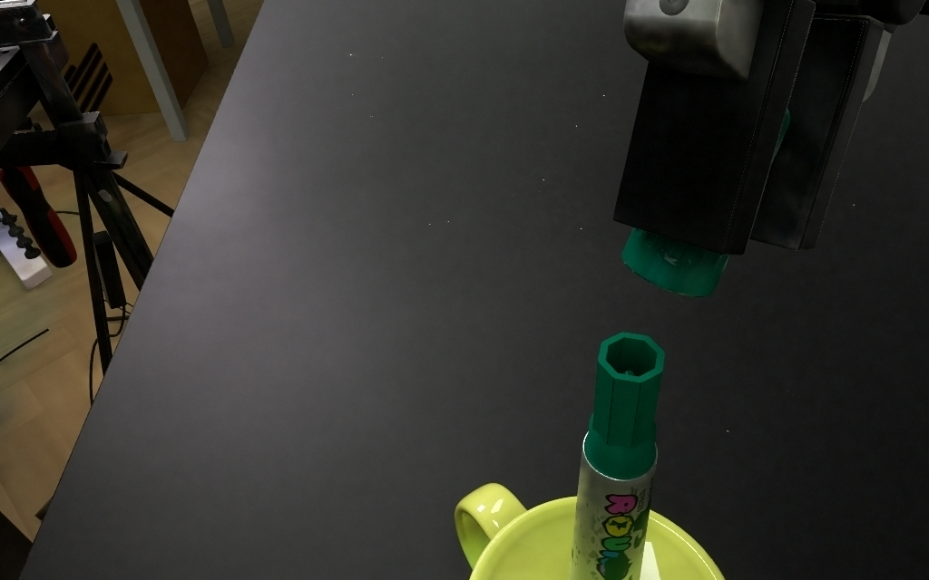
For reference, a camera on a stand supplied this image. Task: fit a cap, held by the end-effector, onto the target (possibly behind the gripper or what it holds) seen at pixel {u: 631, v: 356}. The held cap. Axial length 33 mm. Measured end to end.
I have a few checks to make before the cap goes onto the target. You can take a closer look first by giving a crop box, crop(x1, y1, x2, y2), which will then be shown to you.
crop(550, 160, 800, 410)
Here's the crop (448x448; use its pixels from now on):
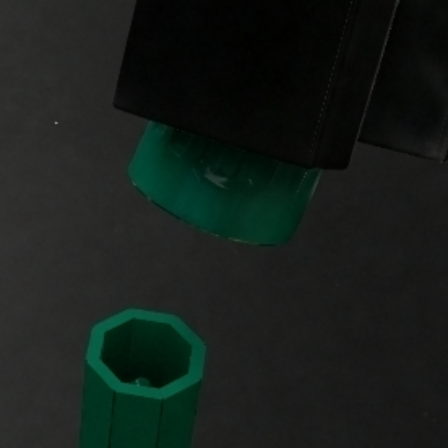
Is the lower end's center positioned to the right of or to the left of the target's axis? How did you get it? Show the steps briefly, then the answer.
Lower end at [208, 202], target at [146, 352]
Gap along the axis ≈ 18.5 mm
Pushed straight on, it lands at [189, 328]
Its miss has a component of 39.2 px to the right
Scale that way ≈ 9.52 px/mm
Offset = 39.2 / 9.52 = 4.1 mm
So: right
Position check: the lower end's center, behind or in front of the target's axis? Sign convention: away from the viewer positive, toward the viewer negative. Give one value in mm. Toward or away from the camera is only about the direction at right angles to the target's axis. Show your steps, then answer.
Lower end at [208, 202], target at [146, 352]
Gap along the axis ≈ 18.5 mm
Pushed straight on, it lands at [189, 328]
Its miss has a component of 30.0 px away from the viewer
Scale that way ≈ 6.85 px/mm
Offset = 30.0 / 6.85 = 4.4 mm
So: 4.4
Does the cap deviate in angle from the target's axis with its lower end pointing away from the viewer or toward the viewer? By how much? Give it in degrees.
toward, 22°
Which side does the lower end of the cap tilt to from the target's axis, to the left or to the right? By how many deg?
left, 15°
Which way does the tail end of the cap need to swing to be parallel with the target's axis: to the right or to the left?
left
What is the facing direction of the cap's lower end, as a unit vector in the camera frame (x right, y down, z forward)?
[-0.29, 0.86, 0.43]
